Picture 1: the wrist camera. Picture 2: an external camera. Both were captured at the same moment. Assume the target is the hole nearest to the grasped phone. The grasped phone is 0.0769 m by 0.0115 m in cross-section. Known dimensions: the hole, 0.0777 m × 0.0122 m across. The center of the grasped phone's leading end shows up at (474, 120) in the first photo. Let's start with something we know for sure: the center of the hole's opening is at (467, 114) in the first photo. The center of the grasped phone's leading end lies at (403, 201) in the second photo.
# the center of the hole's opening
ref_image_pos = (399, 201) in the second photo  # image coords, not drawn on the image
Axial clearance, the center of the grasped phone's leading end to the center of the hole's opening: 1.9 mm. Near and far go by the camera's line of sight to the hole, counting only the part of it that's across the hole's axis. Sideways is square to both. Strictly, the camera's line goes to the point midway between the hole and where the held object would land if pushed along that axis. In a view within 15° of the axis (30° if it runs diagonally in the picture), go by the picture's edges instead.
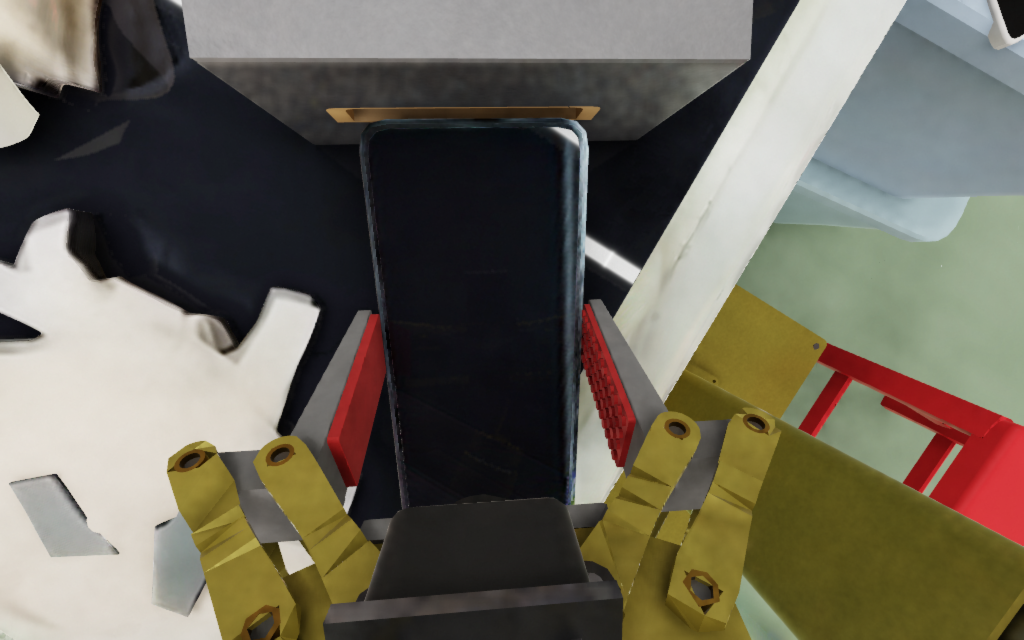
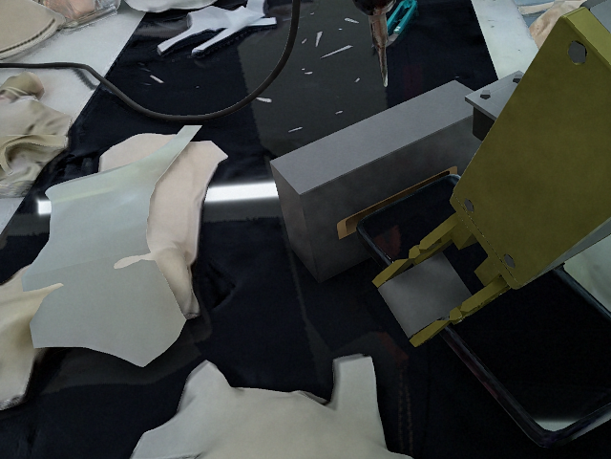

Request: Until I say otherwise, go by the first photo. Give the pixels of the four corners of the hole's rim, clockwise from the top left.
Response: (343, 109), (584, 107), (575, 119), (354, 121)
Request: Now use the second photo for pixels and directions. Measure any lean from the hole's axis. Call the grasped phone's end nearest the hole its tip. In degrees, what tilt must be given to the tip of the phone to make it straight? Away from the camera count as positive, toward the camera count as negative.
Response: +4°
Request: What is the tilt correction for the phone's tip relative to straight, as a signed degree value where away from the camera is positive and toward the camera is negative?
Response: +4°
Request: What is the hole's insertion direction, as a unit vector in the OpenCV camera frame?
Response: [-0.46, -0.54, 0.70]
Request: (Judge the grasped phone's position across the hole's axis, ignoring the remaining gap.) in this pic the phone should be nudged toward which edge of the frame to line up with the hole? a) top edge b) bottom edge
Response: b
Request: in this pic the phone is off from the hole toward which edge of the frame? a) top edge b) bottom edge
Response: a
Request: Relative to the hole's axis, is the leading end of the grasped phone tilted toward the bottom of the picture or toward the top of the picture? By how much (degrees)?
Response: 3° up
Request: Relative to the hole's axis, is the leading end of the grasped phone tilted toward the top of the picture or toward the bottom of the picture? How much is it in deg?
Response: 3° up
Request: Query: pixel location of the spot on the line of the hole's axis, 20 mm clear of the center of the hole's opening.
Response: (418, 218)
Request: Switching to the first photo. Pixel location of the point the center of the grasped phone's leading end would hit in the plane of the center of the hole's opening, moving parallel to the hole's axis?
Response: (473, 114)
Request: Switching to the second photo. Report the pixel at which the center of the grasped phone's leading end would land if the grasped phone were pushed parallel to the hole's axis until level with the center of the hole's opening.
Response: (402, 199)
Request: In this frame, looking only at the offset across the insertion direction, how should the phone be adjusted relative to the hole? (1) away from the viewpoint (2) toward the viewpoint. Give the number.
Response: 2
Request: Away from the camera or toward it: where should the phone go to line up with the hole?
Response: Toward it
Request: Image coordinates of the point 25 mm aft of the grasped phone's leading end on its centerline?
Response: (427, 225)
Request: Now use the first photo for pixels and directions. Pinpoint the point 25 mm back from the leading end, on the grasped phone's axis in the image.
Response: (477, 197)
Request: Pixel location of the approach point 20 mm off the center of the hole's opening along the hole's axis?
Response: (470, 176)
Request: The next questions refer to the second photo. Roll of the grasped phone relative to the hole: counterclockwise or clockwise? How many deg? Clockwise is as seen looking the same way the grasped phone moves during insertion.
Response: 2° counterclockwise
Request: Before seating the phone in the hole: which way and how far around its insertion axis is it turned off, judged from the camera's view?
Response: counterclockwise 2°
